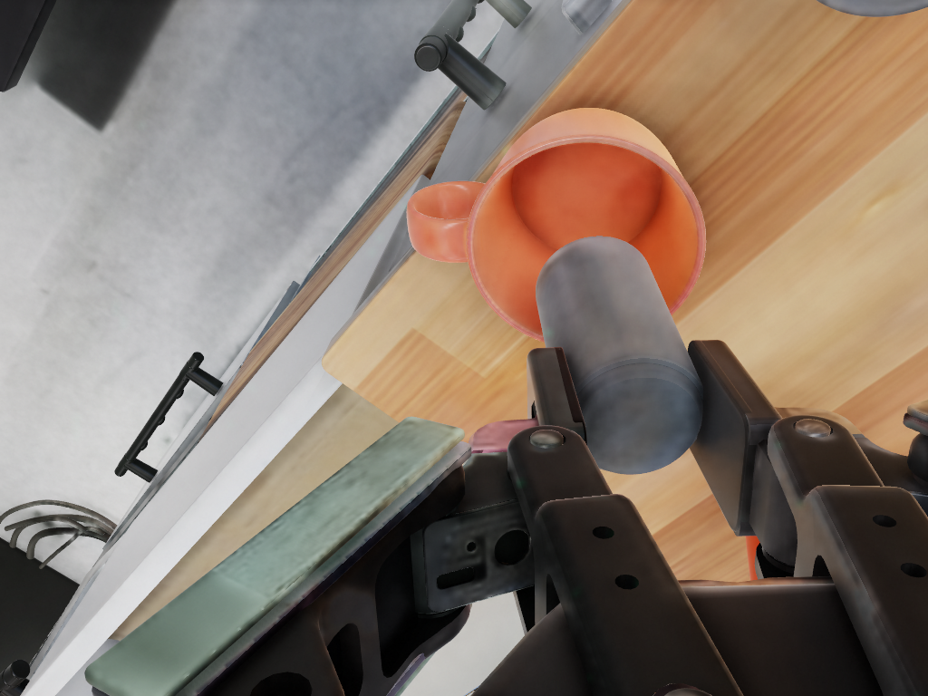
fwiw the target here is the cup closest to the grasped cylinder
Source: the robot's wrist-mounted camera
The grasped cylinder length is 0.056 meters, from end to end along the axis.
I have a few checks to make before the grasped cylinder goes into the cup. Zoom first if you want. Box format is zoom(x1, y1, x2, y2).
zoom(420, 20, 910, 510)
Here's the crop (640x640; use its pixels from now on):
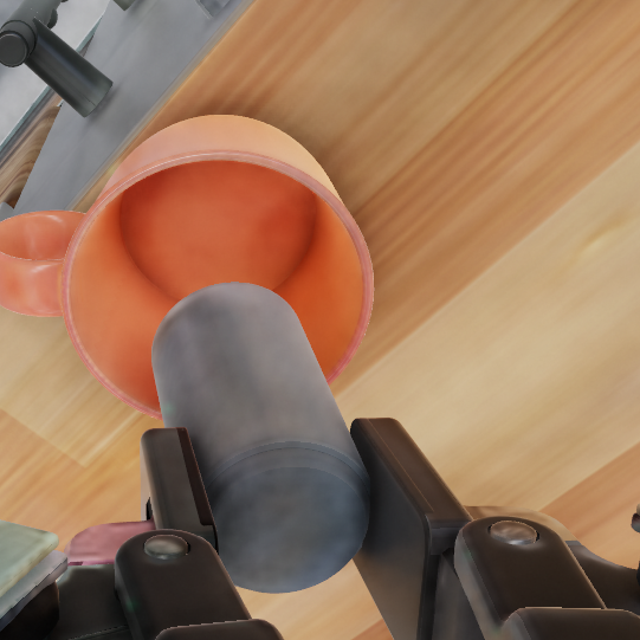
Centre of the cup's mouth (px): (213, 301)
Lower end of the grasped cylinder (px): (226, 350)
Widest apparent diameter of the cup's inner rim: 293 px
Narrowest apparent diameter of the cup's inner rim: 259 px
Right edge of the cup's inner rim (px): (363, 303)
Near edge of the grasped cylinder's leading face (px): (228, 280)
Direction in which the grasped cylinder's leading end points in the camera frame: [-0.02, -0.53, 0.84]
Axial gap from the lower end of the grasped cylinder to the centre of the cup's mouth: 7.4 mm
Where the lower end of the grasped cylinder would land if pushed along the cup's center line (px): (227, 330)
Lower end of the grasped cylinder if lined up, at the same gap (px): (212, 319)
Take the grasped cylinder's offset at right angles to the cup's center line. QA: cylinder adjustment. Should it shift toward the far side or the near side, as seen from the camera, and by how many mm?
Near side, 6.3 mm
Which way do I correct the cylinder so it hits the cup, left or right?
left
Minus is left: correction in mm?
-2.7 mm
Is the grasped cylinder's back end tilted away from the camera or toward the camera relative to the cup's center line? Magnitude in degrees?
Toward, 1°
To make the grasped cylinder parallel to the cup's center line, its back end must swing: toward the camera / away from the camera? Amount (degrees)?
Away, 1°
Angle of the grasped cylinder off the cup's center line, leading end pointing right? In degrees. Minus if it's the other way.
-9
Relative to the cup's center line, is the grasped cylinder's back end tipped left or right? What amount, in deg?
Right, 9°
